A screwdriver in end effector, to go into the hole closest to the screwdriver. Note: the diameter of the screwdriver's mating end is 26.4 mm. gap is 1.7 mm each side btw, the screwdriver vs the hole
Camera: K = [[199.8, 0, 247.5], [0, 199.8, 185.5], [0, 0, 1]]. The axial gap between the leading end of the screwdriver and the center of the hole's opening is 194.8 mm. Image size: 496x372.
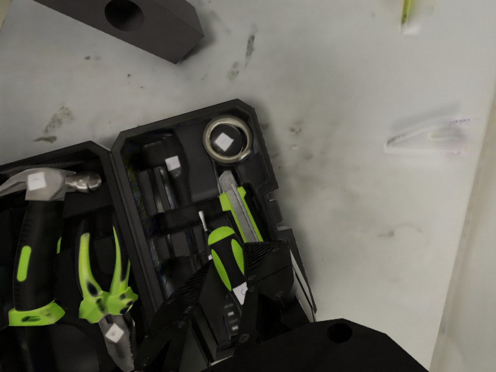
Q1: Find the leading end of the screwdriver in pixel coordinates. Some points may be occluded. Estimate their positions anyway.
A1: (217, 228)
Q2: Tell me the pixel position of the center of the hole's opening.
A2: (125, 16)
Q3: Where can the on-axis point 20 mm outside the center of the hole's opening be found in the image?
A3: (132, 38)
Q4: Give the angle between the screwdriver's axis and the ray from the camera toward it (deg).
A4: 87
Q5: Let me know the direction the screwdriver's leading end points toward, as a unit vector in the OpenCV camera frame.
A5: [-0.43, -0.89, 0.17]
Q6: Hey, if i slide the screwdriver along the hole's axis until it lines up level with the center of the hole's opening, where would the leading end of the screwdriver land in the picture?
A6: (144, 12)
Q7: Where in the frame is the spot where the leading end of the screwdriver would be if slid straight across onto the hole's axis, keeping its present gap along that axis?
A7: (198, 235)
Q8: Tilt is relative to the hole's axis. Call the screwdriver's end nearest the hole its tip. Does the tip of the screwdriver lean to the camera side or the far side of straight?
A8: It leans to the far side, by 10°.
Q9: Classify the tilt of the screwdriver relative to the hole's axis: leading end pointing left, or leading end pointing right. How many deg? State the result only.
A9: 4° left
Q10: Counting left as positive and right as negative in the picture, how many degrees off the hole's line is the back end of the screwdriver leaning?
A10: -4°
